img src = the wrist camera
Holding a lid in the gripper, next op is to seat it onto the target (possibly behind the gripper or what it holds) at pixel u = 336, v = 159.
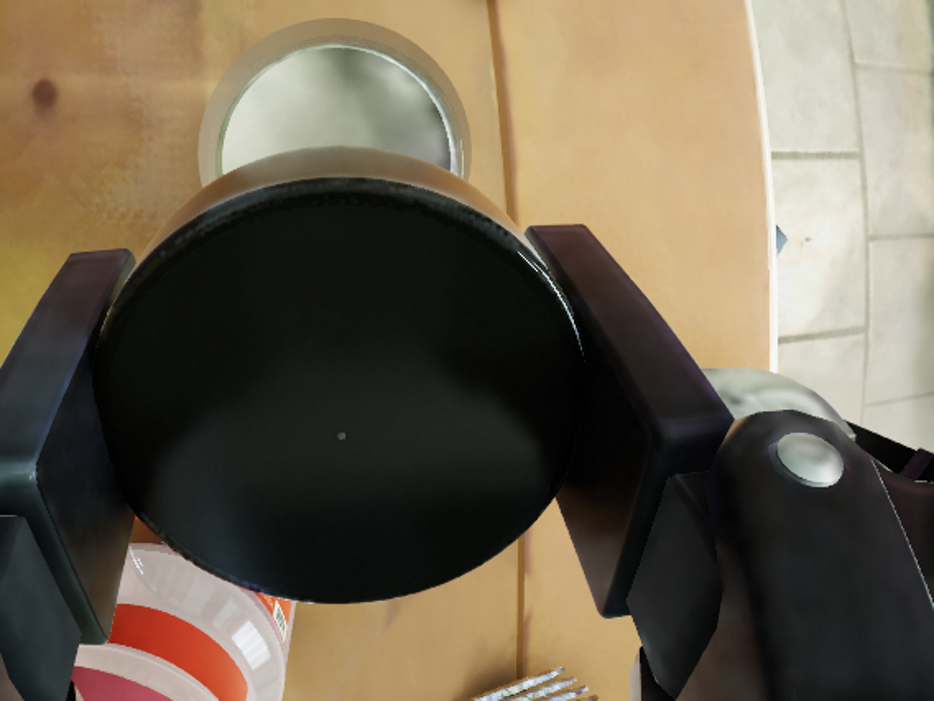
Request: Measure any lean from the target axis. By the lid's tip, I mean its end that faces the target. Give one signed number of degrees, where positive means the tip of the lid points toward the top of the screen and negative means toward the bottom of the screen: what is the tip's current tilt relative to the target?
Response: 18.7
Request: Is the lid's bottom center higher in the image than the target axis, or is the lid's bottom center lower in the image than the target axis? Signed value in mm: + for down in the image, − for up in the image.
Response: 25
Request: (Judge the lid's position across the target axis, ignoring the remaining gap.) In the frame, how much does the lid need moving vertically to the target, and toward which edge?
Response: 25 mm, toward the top edge
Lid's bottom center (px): (339, 365)
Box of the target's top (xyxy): [222, 48, 450, 273]
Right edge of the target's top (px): (451, 160)
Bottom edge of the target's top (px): (336, 274)
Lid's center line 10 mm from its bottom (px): (340, 419)
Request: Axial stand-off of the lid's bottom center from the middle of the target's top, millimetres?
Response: Hard to tell when looking along the axis: about 43 to 56 mm. A look from the side would help.
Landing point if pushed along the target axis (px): (344, 313)
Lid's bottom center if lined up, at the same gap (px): (326, 114)
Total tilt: 18.8°
